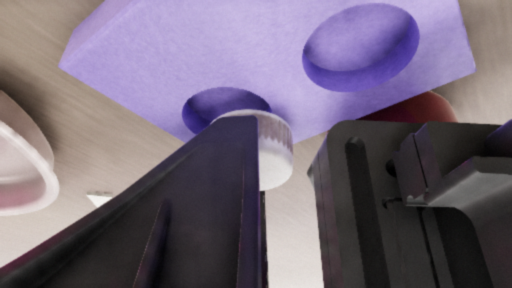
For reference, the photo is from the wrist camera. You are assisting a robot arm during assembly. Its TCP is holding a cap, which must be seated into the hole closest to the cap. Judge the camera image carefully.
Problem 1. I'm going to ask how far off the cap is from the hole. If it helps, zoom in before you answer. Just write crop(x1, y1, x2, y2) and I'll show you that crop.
crop(110, 20, 330, 240)
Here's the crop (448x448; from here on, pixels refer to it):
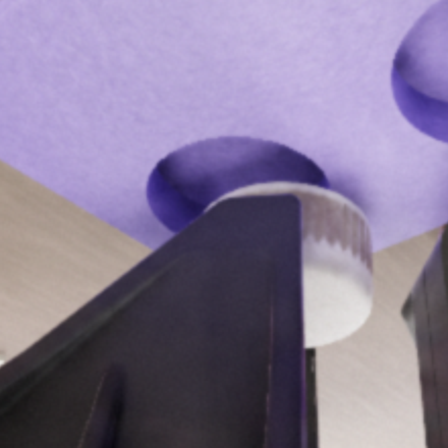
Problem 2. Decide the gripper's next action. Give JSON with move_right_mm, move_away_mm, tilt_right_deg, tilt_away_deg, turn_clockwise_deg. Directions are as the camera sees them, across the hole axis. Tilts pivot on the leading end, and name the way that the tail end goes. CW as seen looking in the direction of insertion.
{"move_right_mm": -7.7, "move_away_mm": -7.0, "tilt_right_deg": 1, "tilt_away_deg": 0, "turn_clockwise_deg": 0}
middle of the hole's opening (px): (240, 200)
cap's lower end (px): (284, 236)
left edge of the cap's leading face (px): (197, 233)
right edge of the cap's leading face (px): (370, 239)
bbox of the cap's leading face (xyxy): [197, 180, 370, 281]
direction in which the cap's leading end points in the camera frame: [0.01, -0.83, 0.56]
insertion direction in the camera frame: [-0.01, -0.83, 0.55]
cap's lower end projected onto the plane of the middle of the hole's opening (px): (284, 226)
